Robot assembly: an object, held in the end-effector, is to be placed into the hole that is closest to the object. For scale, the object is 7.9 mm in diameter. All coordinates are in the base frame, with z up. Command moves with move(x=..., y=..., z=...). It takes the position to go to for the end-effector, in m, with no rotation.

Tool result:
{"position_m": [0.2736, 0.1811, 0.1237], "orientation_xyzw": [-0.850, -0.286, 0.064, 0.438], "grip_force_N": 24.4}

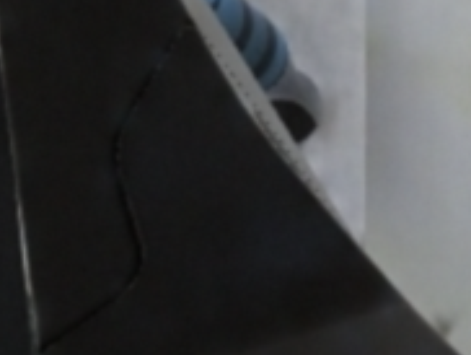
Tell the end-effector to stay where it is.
move(x=0.2736, y=0.1811, z=0.1237)
